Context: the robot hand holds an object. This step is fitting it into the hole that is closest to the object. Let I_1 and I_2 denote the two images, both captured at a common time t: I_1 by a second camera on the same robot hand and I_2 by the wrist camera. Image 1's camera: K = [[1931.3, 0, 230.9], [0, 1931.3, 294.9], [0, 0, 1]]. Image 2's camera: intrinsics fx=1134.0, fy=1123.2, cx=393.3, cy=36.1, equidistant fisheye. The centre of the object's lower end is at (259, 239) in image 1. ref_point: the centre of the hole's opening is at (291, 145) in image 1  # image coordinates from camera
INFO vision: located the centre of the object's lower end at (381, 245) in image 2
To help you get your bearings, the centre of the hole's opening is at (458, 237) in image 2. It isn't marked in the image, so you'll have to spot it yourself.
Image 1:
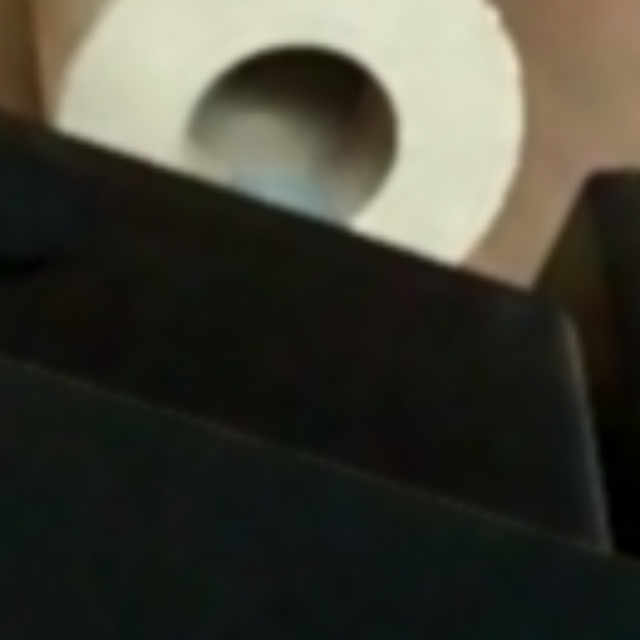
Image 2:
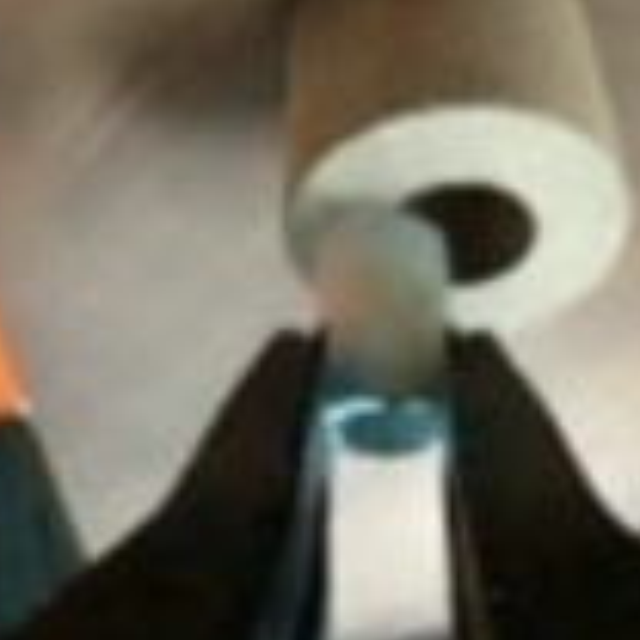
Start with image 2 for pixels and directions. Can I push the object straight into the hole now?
No. Tilt the object's rear end 6° to the near side, pivoting on its leading end. Shift the object 7.6 mm right. Then slide it straight in.
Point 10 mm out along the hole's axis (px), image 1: (315, 210)
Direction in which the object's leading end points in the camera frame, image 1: [-0.23, -0.53, 0.81]
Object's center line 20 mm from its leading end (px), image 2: (386, 427)
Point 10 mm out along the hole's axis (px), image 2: (466, 316)
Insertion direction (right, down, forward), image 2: [-0.03, -0.61, 0.79]
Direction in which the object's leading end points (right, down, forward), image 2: [-0.03, -0.69, 0.72]
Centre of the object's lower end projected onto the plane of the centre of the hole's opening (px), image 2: (381, 239)
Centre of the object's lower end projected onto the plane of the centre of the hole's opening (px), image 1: (257, 234)
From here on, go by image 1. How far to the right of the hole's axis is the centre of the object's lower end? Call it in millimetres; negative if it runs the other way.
-4.4
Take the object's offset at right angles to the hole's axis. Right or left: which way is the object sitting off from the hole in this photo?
left
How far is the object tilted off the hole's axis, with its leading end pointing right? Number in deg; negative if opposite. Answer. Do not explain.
-5
